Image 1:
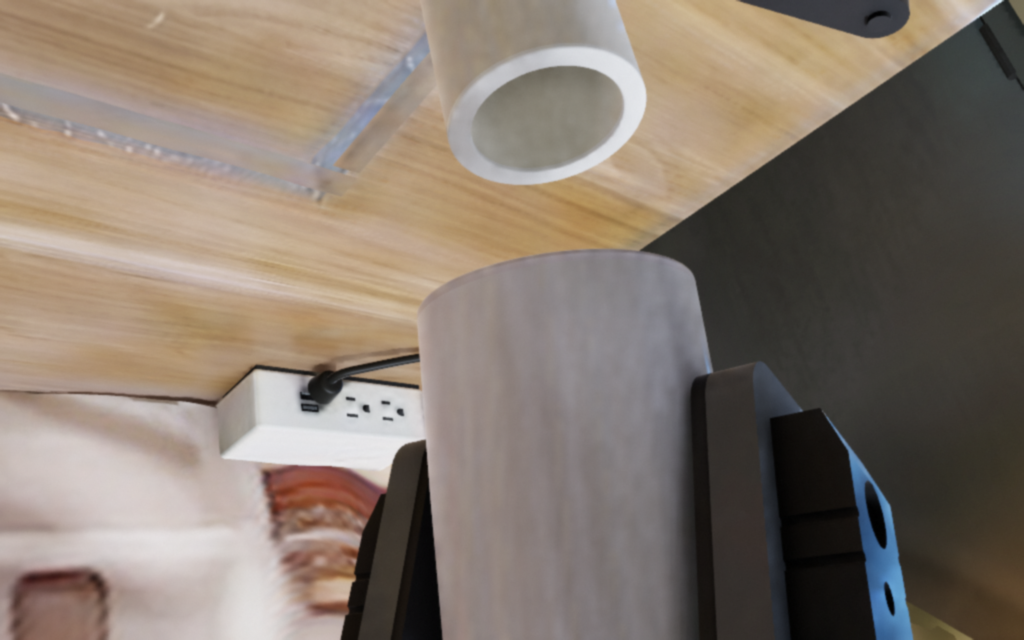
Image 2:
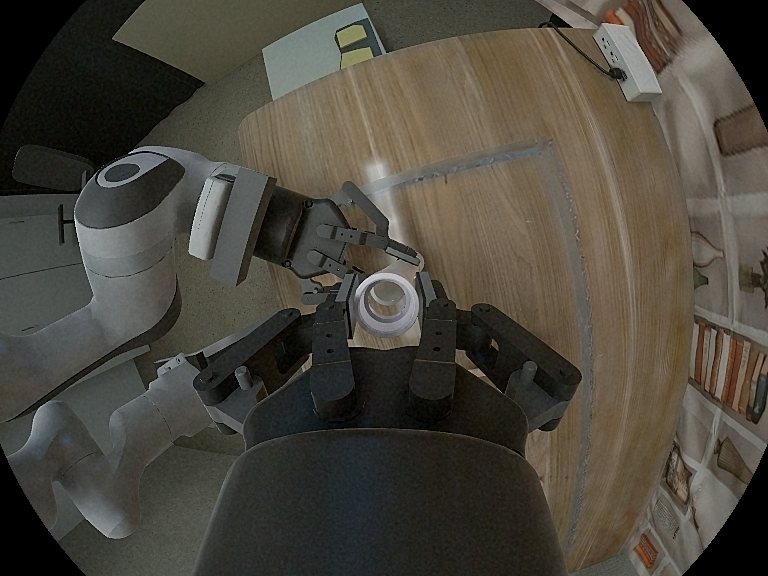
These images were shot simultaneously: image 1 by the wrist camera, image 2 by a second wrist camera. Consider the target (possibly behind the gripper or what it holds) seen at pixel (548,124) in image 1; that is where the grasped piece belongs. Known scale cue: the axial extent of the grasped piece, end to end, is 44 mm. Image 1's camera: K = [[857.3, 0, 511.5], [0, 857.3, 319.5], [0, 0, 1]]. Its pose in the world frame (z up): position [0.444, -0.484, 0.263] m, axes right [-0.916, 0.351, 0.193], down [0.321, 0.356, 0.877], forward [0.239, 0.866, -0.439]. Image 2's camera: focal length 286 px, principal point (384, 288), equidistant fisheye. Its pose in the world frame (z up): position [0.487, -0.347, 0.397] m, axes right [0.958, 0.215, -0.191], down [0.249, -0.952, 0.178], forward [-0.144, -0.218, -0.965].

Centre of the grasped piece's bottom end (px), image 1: (555, 301)
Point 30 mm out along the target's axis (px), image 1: (602, 323)
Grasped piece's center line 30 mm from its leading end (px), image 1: (588, 554)
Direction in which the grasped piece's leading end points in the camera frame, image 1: [-0.11, -0.95, 0.30]
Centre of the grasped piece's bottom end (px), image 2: (388, 295)
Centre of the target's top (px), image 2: (387, 288)
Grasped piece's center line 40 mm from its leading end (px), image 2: (386, 304)
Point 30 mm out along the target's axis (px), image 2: (378, 296)
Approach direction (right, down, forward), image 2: [0.19, -0.18, 0.97]
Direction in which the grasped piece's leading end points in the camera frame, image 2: [0.04, -0.10, 0.99]
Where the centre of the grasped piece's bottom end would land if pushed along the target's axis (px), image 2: (393, 288)
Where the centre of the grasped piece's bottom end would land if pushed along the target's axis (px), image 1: (515, 142)
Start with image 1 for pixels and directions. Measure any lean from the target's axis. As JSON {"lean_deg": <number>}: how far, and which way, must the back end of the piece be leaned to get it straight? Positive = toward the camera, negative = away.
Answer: {"lean_deg": 8.0}
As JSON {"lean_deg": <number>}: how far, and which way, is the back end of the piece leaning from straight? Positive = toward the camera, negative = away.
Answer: {"lean_deg": -8.0}
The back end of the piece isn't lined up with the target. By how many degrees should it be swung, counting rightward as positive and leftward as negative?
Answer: +6.2°
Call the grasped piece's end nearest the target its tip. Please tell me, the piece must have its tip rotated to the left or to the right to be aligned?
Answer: To the left.
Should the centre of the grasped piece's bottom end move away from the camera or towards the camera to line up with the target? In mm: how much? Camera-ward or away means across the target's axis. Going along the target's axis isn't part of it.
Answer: Towards, 1.9 mm
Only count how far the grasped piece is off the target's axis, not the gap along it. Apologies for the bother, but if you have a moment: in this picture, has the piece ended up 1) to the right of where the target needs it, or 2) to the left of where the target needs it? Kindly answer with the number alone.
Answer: 2
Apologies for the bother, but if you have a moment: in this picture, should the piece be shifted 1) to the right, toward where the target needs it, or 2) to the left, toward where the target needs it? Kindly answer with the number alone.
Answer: 1
